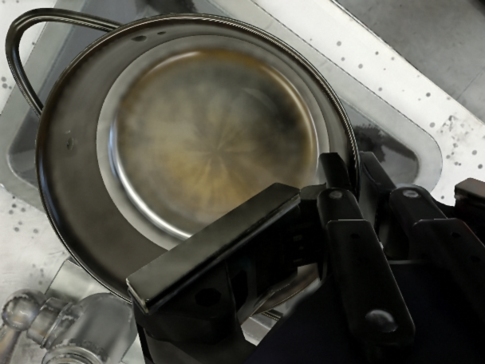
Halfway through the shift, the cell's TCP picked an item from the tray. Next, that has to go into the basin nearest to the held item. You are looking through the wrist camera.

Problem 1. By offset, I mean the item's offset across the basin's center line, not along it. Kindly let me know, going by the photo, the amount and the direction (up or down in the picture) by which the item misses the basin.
Up, 15.3 mm

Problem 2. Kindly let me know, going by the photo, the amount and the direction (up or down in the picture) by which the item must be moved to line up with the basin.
Down, 15.3 mm

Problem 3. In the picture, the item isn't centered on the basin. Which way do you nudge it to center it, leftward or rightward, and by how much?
Leftward, 5.9 mm

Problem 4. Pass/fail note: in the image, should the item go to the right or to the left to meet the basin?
To the left

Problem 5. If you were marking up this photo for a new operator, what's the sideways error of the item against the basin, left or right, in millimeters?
Right, 5.9 mm

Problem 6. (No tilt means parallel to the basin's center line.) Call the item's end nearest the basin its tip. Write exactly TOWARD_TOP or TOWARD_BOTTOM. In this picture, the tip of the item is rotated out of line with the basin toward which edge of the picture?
TOWARD_TOP

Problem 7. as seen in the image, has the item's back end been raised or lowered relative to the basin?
it's been lowered.
